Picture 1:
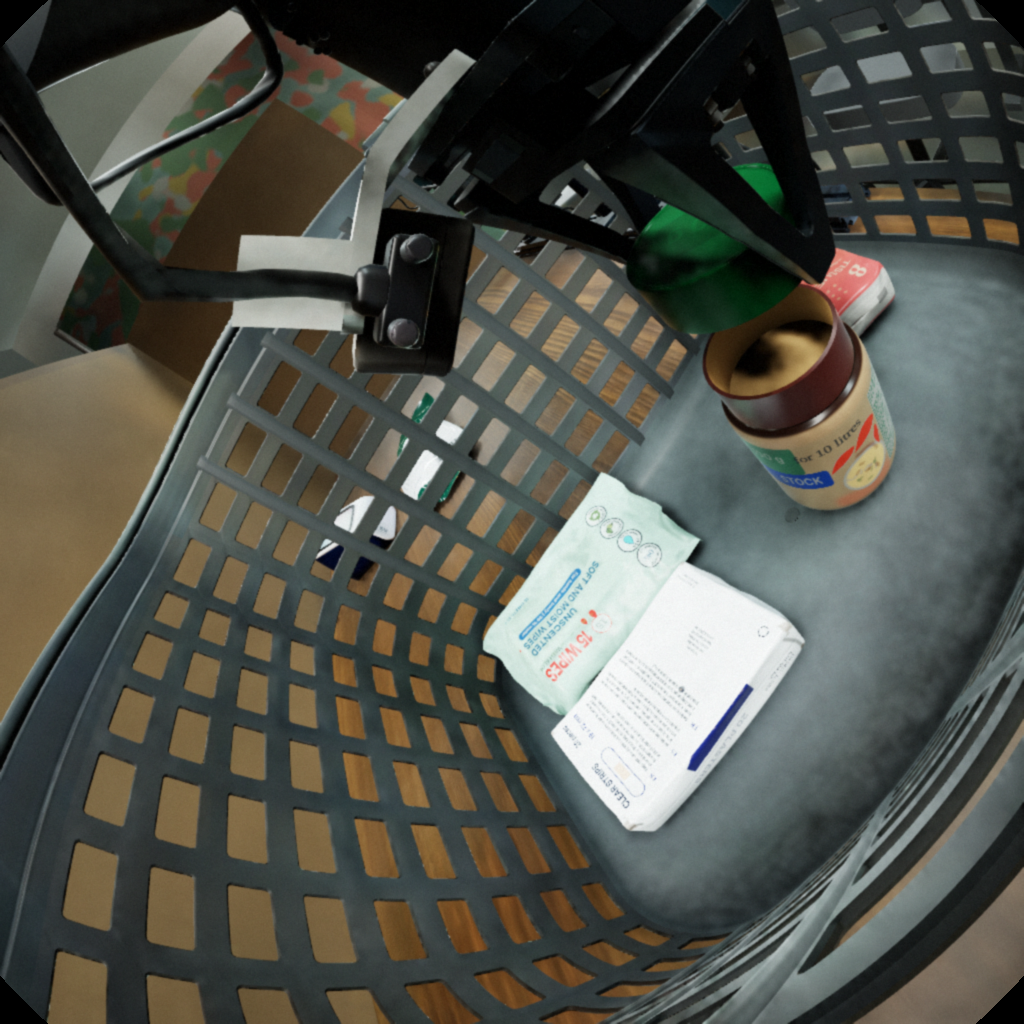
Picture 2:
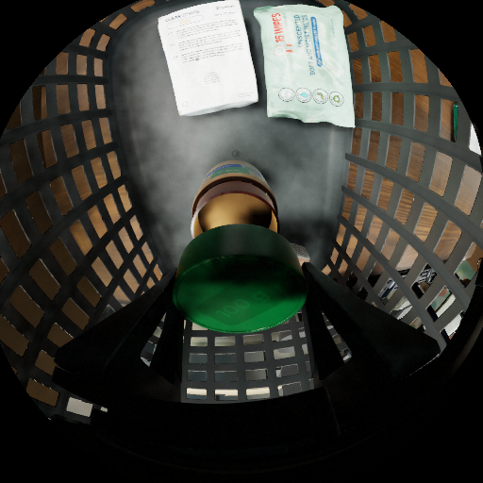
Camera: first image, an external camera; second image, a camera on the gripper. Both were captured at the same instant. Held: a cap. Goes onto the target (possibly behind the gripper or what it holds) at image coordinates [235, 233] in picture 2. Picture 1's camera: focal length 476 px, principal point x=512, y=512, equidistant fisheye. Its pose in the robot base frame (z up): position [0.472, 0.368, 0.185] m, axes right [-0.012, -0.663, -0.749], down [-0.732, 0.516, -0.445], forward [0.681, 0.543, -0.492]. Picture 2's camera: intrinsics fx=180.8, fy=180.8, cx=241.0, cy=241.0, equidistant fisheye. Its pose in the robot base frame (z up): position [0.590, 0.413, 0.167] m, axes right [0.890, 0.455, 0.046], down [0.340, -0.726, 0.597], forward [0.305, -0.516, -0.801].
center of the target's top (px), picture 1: x=766, y=337
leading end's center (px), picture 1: x=734, y=263
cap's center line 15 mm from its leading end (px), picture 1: x=710, y=232
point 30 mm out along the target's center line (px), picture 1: x=724, y=279
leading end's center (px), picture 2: x=239, y=275
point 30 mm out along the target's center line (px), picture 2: x=236, y=265
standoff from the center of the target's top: 29.7 mm
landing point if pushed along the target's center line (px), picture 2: x=237, y=243
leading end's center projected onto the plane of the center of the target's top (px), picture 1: x=774, y=320
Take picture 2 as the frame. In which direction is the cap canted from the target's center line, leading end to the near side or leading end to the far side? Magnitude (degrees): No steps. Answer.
0.0°
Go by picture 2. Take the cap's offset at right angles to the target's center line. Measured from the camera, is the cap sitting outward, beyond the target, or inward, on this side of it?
Outward
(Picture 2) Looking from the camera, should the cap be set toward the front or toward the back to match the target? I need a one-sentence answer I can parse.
It should be set toward the front.
